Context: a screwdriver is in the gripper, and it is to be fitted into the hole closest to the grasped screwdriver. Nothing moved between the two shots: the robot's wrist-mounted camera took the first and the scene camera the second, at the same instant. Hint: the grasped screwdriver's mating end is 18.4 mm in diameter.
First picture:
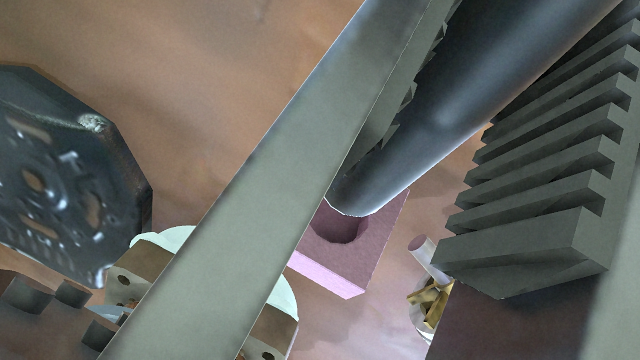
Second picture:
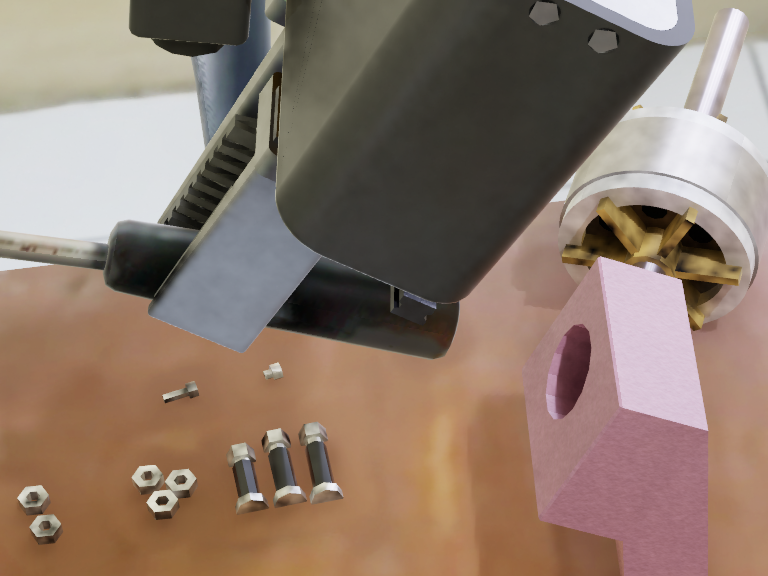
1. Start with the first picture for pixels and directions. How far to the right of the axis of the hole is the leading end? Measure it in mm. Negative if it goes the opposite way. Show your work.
Leading end at x=347, y=189, hole at x=338, y=210
Gap along the axis ≈ 33.2 mm
Pushed straight in, it lands at x=318, y=225
Its miss has a component of 20.3 px left
Scale that way ≈ 2.93 px/mm
Offset = 20.3 / 2.93 = 6.9 mm
Final answer: -6.9
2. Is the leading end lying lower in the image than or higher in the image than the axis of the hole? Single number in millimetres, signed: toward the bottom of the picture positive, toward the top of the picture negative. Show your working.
Leading end at x=347, y=189, hole at x=338, y=210
Gap along the axis ≈ 33.2 mm
Pushed straight in, it lands at x=318, y=225
Its miss has a component of 16.4 px toward the bottom of the picture
Scale that way ≈ 2.88 px/mm
Offset = 16.4 / 2.88 = 5.7 mm
Final answer: 5.7
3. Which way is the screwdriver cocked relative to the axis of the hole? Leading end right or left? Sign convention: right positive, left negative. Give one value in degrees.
-7
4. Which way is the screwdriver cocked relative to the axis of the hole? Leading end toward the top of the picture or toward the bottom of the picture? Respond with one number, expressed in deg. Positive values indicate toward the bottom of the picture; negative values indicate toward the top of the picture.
7
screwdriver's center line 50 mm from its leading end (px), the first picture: x=478, y=40
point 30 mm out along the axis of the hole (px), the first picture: x=367, y=176
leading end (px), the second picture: x=454, y=323
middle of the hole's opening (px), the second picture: x=568, y=371
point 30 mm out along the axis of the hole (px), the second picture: x=450, y=339
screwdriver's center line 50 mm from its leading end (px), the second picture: x=235, y=282
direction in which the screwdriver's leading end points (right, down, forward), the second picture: [0.97, 0.18, 0.17]
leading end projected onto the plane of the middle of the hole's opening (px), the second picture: x=585, y=359
